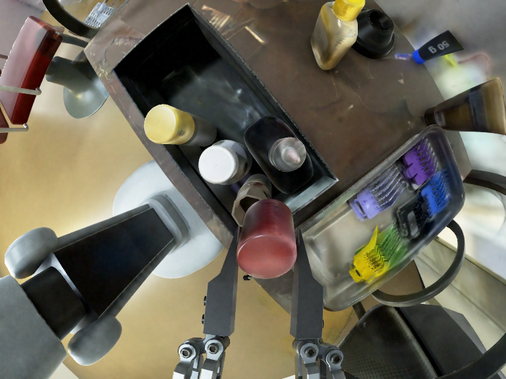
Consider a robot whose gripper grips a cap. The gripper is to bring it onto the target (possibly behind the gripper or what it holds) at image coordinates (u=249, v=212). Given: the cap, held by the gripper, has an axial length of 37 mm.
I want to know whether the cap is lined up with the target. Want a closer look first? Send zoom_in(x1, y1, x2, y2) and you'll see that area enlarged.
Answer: zoom_in(210, 150, 320, 260)
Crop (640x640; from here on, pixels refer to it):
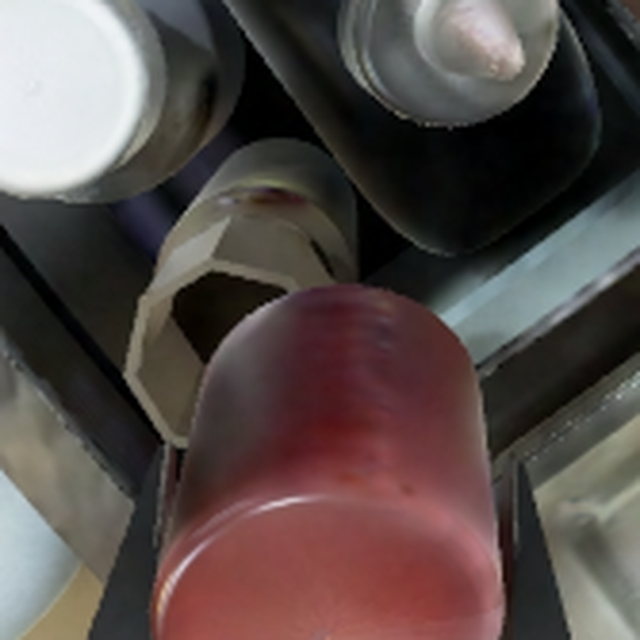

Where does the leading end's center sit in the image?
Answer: [339, 410]

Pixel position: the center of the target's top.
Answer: [228, 361]

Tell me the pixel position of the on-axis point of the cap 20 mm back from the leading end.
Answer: [338, 520]

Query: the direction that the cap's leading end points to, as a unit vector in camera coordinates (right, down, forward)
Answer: [0.06, -0.41, 0.91]

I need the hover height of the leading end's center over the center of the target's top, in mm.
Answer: 17.7

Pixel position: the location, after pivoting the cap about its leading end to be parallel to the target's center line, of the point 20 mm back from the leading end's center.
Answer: [337, 475]

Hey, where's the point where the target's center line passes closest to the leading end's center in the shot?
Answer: [214, 405]

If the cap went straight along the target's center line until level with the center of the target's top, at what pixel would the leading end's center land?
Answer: [339, 365]

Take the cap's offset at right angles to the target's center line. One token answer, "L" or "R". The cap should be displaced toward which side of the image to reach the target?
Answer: L

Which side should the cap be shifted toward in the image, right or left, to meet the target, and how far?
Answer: Left, 13.6 mm

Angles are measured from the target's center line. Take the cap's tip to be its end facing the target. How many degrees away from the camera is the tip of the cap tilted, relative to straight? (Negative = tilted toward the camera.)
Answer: -14°
